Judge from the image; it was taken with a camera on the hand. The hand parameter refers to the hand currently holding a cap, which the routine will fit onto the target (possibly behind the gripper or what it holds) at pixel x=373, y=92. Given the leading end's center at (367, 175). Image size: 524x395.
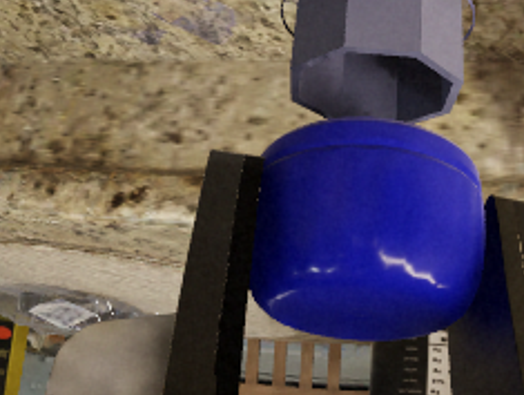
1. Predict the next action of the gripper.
Tilt the cap's back end 9° away from the camera, pivoting on its leading end. Then slide it straight on.
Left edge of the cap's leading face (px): (257, 168)
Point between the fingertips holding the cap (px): (360, 229)
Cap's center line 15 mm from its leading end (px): (362, 275)
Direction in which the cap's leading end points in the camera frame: [0.05, -0.80, 0.60]
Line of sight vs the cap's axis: 61°
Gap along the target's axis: 13.1 mm
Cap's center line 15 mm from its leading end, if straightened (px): (361, 280)
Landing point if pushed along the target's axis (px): (372, 91)
